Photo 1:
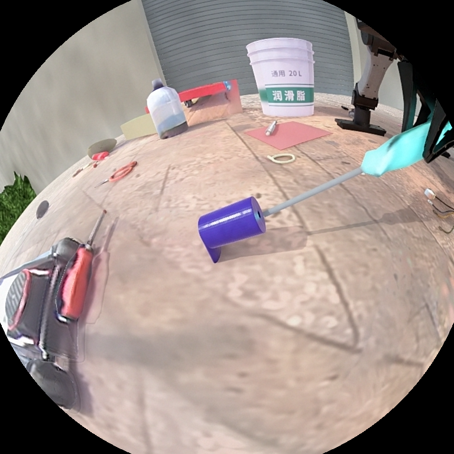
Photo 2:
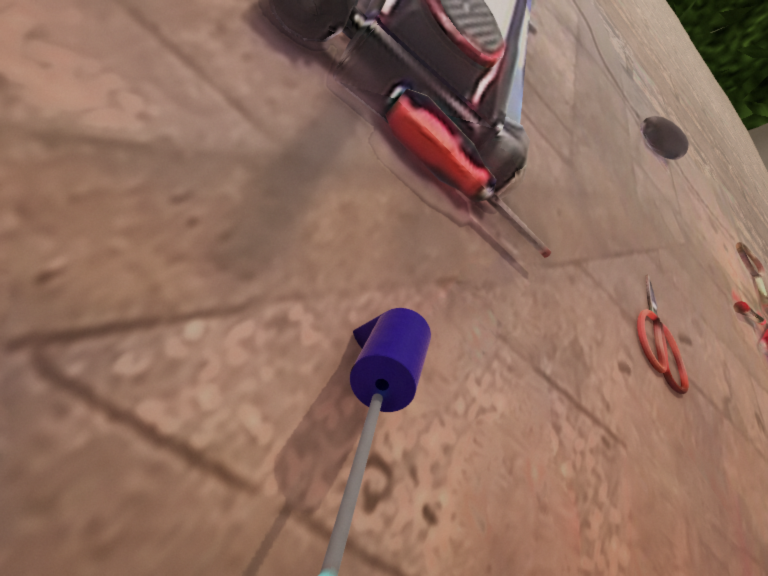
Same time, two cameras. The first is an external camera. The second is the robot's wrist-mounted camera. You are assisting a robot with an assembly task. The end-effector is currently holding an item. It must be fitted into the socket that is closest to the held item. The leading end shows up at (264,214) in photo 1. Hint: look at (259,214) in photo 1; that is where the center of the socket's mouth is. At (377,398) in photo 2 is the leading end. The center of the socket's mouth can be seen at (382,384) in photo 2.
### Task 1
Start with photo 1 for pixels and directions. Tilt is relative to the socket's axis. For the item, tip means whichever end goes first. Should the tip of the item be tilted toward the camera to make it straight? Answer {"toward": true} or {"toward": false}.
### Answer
{"toward": true}

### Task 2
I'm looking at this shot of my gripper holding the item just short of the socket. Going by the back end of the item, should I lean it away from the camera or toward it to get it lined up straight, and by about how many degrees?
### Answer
Away from the camera, 5°

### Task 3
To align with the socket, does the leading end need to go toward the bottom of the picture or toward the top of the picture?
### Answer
up

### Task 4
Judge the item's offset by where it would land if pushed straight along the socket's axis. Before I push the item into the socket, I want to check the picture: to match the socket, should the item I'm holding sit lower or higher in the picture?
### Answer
higher

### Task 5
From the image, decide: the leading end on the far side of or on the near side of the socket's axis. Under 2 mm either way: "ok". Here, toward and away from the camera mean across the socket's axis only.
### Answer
far side

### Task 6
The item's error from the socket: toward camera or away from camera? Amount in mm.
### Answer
Away from camera, 6.2 mm.

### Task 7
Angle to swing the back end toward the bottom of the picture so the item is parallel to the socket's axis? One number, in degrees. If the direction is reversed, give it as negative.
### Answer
+5

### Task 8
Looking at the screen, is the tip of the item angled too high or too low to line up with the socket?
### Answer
Too low
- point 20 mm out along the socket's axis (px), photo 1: (281,206)
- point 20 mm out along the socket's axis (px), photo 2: (371,410)
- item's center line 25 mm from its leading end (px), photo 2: (368,429)
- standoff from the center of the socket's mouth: 2.8 mm
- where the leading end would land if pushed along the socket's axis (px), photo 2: (378,394)
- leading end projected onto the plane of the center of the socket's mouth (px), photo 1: (261,215)

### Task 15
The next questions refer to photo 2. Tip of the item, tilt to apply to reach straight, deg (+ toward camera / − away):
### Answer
6°

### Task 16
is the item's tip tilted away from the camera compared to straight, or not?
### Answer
yes
